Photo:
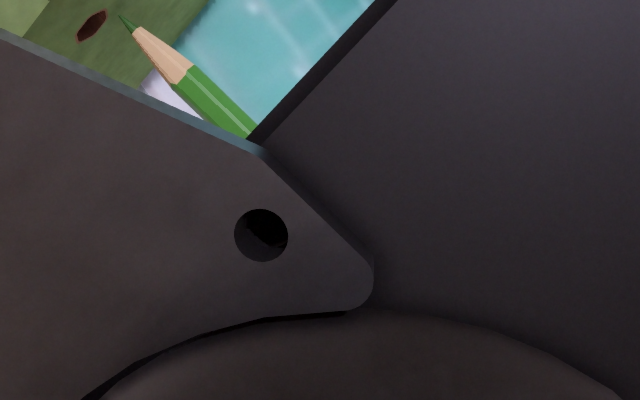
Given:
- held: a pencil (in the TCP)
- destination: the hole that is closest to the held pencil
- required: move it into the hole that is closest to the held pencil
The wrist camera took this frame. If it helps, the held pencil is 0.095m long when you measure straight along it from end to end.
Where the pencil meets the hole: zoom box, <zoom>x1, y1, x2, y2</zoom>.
<zoom>30, 0, 240, 210</zoom>
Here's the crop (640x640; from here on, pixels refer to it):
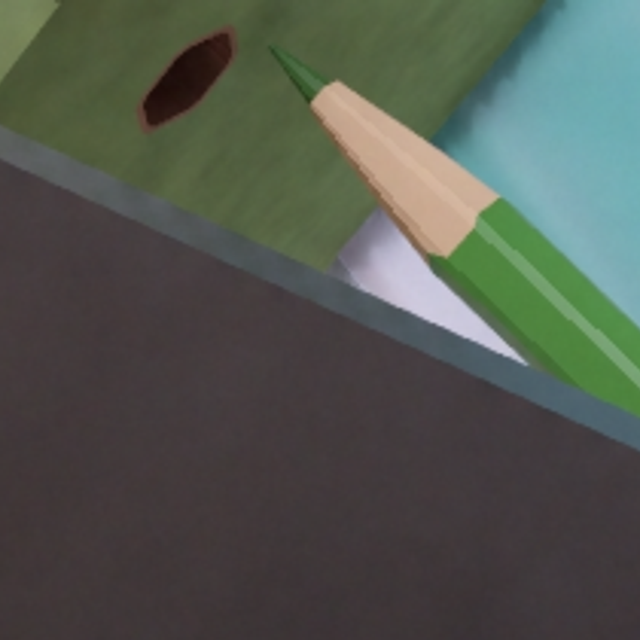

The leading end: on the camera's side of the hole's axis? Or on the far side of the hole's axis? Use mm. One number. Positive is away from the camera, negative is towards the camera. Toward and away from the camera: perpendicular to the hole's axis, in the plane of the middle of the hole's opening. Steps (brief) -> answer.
Leading end at [271, 45], hole at [188, 79]
Gap along the axis ≈ 2.0 mm
Pushed straight in, it lands at [251, 26]
Its miss has a component of 8.8 px away from the camera
Scale that way ≈ 4.97 px/mm
Offset = 8.8 / 4.97 = 1.8 mm
Final answer: 1.8

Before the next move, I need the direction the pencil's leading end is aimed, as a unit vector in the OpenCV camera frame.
[-0.72, -0.69, -0.08]

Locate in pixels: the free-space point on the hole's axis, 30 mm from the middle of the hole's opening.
[495, 364]

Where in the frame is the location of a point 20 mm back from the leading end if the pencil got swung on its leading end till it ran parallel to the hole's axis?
[473, 234]
